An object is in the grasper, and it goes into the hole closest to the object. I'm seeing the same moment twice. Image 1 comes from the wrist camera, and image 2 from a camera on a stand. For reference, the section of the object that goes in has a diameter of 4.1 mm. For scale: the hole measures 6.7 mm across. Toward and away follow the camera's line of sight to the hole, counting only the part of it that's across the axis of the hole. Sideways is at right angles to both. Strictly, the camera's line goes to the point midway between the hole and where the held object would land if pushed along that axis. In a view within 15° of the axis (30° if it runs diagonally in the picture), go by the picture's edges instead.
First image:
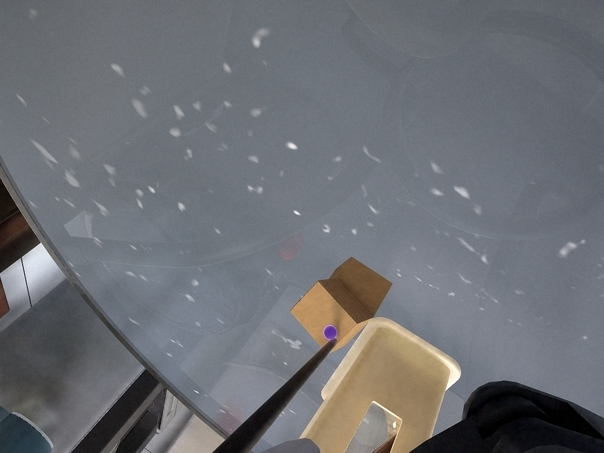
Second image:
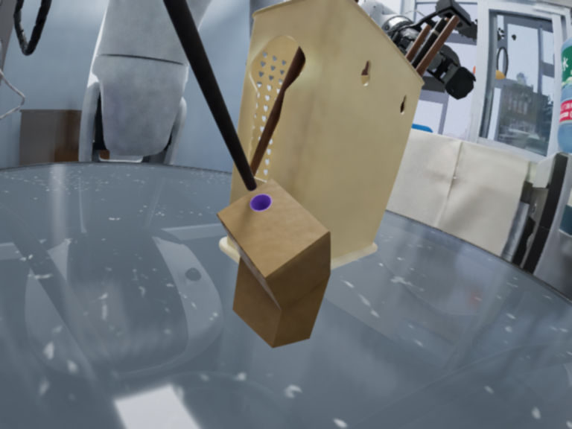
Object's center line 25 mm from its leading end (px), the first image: (322, 353)
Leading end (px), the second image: (252, 188)
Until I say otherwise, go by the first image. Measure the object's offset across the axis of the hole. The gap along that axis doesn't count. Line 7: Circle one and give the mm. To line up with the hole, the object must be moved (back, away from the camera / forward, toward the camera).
Back, away from the camera, 1.3 mm
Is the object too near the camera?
Yes
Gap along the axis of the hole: 2.7 mm
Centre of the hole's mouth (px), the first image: (330, 332)
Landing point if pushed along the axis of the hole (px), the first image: (336, 340)
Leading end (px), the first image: (334, 340)
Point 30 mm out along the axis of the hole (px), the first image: (308, 341)
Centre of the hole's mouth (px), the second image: (260, 202)
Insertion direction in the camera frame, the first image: [0.39, 0.05, 0.92]
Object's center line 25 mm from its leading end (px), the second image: (224, 123)
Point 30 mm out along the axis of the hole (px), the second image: (236, 126)
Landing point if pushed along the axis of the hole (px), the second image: (254, 193)
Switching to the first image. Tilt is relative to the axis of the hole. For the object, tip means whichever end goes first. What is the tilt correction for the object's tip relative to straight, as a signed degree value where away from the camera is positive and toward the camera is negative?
-4°
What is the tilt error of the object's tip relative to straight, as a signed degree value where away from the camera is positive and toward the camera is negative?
+4°
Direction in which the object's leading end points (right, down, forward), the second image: [0.24, 0.67, 0.70]
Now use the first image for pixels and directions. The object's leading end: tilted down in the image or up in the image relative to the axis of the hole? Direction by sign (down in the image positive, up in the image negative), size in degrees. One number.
-7
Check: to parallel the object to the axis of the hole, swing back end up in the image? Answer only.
Yes
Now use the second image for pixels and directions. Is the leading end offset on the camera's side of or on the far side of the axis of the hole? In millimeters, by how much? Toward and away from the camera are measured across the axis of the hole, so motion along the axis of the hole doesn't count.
4.7 mm to the far side
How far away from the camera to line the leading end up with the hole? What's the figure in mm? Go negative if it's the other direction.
-4.7
